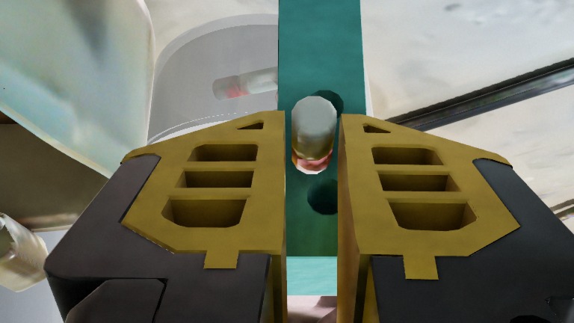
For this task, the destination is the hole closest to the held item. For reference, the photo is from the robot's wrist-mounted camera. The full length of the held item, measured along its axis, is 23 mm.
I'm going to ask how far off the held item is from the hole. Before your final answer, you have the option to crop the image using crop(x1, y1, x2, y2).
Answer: crop(210, 30, 430, 250)
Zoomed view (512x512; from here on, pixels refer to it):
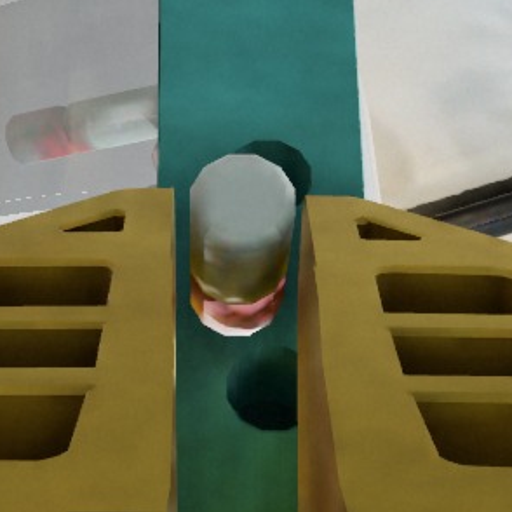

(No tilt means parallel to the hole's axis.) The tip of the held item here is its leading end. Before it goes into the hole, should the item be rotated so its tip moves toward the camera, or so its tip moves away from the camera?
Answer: It should be rotated so its tip moves toward the camera.

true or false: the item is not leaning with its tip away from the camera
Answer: false

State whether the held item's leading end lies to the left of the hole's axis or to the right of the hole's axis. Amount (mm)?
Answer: 4 mm left

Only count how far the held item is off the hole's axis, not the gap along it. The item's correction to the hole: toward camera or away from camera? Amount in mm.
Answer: Toward camera, 4 mm.

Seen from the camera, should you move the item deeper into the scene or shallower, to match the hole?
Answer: Shallower

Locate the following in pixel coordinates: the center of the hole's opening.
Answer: (273, 387)

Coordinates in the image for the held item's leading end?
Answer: (236, 296)

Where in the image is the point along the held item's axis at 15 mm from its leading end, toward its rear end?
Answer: (240, 233)

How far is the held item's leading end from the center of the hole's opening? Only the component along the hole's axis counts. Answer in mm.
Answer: 10 mm

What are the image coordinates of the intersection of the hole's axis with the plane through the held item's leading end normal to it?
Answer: (278, 343)

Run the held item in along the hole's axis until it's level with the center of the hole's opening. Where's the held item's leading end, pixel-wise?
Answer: (233, 343)
